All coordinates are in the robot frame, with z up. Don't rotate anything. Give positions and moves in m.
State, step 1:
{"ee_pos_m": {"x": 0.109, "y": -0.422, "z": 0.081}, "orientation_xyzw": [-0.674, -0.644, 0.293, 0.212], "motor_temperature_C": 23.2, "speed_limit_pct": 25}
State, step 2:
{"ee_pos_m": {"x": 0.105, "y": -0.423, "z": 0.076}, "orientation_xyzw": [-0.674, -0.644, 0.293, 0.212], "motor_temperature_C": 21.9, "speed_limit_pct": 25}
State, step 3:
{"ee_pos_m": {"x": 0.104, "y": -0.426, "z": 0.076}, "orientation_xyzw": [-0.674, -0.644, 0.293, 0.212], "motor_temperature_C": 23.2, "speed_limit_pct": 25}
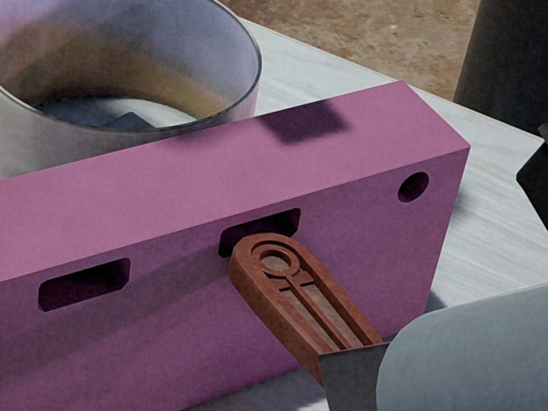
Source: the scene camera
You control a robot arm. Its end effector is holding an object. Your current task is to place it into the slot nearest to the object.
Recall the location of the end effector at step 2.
{"x": 0.105, "y": -0.423, "z": 0.076}
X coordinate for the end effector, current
0.104 m
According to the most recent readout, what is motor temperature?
23.2 C
